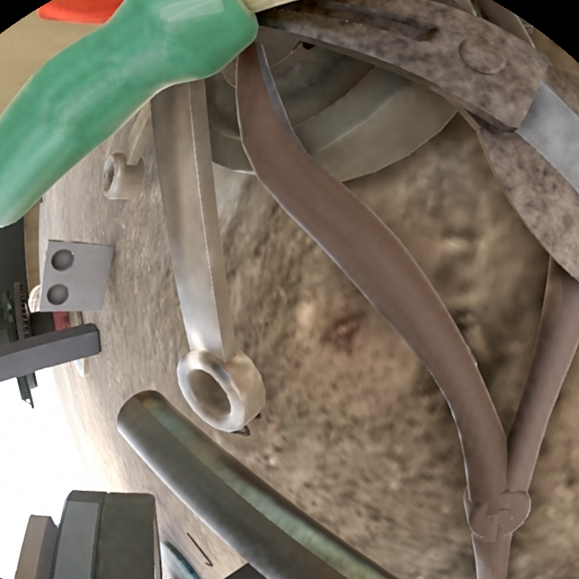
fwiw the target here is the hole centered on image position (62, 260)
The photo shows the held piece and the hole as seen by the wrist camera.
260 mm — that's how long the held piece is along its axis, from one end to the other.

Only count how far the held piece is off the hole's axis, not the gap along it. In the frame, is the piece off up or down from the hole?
down

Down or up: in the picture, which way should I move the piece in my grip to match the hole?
up

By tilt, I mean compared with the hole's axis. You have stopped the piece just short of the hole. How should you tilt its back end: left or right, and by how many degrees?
Left, 8°

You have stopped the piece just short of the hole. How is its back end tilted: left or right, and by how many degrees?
Right, 8°

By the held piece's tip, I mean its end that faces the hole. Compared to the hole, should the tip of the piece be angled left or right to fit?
Right.

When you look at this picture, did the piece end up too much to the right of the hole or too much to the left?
left
